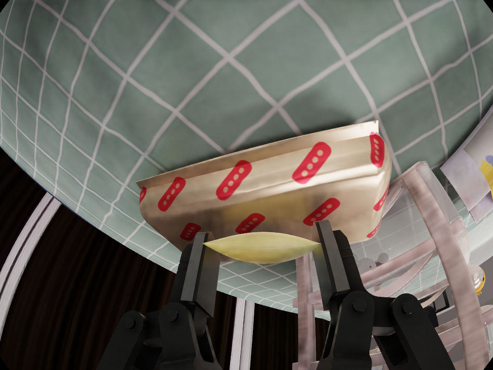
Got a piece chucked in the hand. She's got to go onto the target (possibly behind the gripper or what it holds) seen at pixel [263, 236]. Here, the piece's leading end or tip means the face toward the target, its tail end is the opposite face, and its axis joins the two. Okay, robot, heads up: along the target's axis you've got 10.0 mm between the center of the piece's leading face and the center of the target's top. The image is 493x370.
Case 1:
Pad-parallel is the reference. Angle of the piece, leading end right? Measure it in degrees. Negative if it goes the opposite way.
6
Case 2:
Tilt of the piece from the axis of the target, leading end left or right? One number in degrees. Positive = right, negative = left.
0
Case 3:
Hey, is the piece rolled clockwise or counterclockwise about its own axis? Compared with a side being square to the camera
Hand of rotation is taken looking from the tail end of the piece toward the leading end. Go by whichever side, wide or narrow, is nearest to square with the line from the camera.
counterclockwise
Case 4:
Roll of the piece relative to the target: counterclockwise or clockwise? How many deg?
9° clockwise
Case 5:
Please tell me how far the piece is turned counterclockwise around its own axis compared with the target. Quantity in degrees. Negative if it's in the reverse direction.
-9
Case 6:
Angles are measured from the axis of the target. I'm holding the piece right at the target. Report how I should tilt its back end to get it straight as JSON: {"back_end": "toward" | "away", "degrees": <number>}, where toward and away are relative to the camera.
{"back_end": "toward", "degrees": 25}
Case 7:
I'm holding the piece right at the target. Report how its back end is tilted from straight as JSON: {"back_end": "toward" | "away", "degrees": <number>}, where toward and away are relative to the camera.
{"back_end": "away", "degrees": 25}
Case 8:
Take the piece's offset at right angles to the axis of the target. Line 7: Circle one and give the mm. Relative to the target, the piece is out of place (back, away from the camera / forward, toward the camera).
Forward, toward the camera, 19.1 mm
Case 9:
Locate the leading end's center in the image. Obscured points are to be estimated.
[264, 232]
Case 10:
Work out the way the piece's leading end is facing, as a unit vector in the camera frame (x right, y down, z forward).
[0.04, -0.93, 0.37]
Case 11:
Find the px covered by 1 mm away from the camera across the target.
0.9
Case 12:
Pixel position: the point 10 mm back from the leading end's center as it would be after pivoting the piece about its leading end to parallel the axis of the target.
[263, 251]
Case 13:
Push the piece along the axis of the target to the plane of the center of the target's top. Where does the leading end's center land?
[264, 216]
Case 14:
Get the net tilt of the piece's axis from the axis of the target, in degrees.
25
